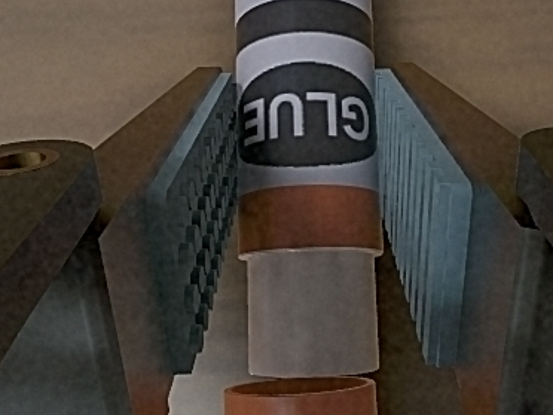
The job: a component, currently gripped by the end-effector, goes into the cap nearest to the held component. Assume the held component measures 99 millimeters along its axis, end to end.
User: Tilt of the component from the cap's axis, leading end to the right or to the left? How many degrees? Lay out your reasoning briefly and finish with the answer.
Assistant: Leading end at (314, 369)
50 mm back along its center line: (306, 97)
If it were straight, that would be at (300, 99)
The difference has a component of 6.1 px to the right
At about 5.27 px/mm, that's 6.1 / 5.27 = 1.2 mm
Its back end leans asin(1.2 / 50) = 1° that way, so its leading end points to the left
=> 1° left
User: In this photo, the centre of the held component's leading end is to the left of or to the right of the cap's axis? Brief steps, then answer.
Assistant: Leading end at (314, 369), cap at (299, 385)
Gap along the axis ≈ 2.3 mm
Pushed straight in, it lands at (314, 383)
Its miss has a component of 15.2 px to the right
Scale that way ≈ 5.74 px/mm
Offset = 15.2 / 5.74 = 2.6 mm
=> Right
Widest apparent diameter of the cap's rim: 135 px
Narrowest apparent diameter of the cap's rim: 16 px
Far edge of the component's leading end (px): (313, 363)
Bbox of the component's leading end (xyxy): [249, 363, 378, 377]
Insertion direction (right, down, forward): [0.05, 0.98, -0.17]
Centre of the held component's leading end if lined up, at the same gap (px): (298, 371)
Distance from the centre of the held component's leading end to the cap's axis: 3.1 mm
